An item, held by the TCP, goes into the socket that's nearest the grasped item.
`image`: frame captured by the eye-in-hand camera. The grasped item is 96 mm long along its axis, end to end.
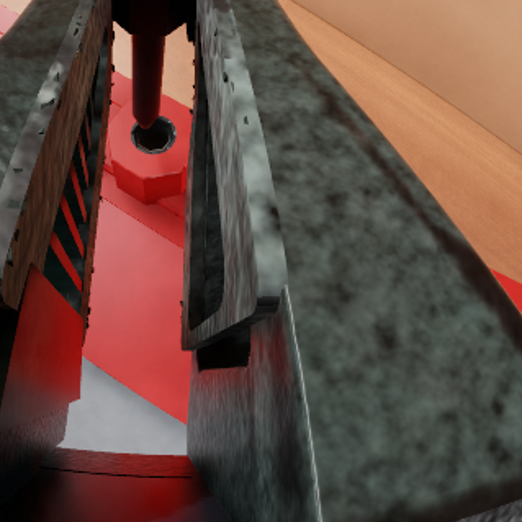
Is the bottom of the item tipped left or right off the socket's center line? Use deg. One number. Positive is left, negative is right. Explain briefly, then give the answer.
Bottom at (145, 124)
30 mm back along its center line: (148, 41)
If it were straight, that would be at (137, 39)
The difference has a component of 10.8 px right
At about 5.65 px/mm, that's 10.8 / 5.65 = 1.9 mm
Its back end leans asin(1.9 / 30) = 4° that way, so its bottom points left
Final answer: +4

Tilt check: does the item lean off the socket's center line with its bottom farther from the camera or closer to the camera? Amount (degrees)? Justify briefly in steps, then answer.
Bottom at (145, 124)
30 mm back along its center line: (148, 41)
If it were straight, that would be at (137, 39)
The difference has a component of 1.8 px closer to the camera
At about 4.39 px/mm, that's 1.8 / 4.39 = 0.4 mm
Its back end leans asin(0.4 / 30) = 1° that way, so its bottom points farther from the camera
Final answer: Farther, 1°

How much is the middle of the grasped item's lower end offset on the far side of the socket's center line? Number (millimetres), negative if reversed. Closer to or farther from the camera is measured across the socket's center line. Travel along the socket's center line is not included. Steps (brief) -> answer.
Bottom at (145, 124), socket at (153, 134)
Gap along the axis ≈ 8.0 mm
Pushed straight in, it lands at (146, 141)
Its miss has a component of 6.4 px closer to the camera
Scale that way ≈ 3.69 px/mm
Offset = 6.4 / 3.69 = 1.7 mm
Final answer: -1.7

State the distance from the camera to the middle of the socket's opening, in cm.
12.6 cm

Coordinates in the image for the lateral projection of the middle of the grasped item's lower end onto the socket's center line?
(152, 117)
